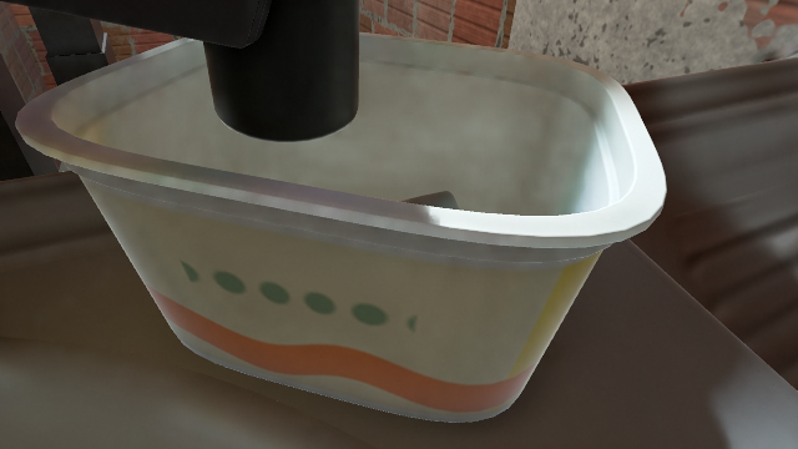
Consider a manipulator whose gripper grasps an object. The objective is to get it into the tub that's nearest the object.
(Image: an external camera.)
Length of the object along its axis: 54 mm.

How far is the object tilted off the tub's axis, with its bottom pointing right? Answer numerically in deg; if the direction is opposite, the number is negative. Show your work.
Bottom at (289, 107)
10 mm back along its center line: (284, 49)
If it were straight, that would be at (282, 47)
The difference has a component of 2.8 px right
At about 6.53 px/mm, that's 2.8 / 6.53 = 0.4 mm
Its tail end leans asin(0.4 / 10) = 2° that way, so its bottom points left
Answer: -2

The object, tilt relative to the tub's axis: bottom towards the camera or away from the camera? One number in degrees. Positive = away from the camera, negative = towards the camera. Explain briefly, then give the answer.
If it were straight, the object would be seen about 68° from end-on
It's seen about 62° from end-on
Its tail end leans 68 - 62 = 6° towards the camera, so its bottom points away from the camera
Answer: 6

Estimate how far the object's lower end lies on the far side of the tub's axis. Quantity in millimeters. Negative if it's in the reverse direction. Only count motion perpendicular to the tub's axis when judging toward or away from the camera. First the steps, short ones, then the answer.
Bottom at (289, 107), tub at (361, 86)
Gap along the axis ≈ 3.7 mm
Pushed straight in, it lands at (291, 127)
Its miss has a component of 39.5 px towards the camera
Scale that way ≈ 1.95 px/mm
Offset = 39.5 / 1.95 = 20.3 mm
Answer: -20.3
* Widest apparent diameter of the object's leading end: 143 px
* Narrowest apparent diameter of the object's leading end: 67 px
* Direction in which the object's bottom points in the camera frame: [-0.10, 0.74, 0.67]
